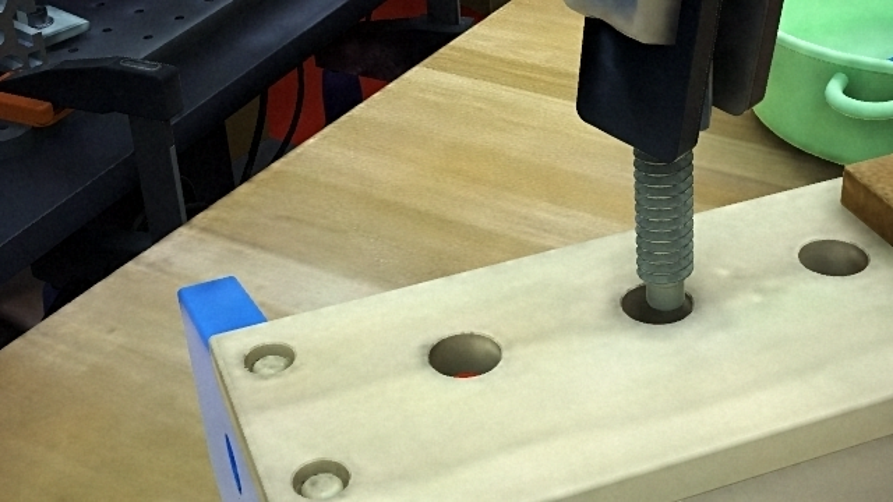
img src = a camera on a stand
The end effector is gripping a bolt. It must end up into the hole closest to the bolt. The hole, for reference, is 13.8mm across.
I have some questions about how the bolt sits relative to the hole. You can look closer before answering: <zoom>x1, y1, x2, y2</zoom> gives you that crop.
<zoom>530, 110, 760, 340</zoom>
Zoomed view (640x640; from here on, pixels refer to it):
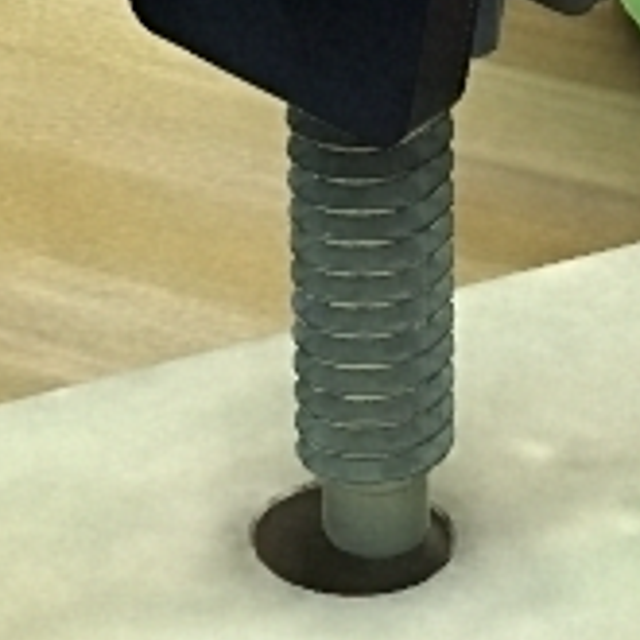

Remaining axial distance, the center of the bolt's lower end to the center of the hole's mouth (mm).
1.1 mm

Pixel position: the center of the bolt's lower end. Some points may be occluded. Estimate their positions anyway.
[376, 531]

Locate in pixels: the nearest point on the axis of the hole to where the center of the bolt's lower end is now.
[352, 523]

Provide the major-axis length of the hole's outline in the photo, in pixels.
199 px

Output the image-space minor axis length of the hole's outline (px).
113 px

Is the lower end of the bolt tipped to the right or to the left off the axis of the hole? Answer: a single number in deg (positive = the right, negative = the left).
2

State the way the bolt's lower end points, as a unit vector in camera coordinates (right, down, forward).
[0.10, 0.84, 0.54]

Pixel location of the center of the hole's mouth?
[352, 535]

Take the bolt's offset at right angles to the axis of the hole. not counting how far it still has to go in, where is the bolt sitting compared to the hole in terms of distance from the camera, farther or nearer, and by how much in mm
nearer, 0.9 mm

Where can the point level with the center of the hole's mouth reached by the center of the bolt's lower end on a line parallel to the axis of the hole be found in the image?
[376, 543]
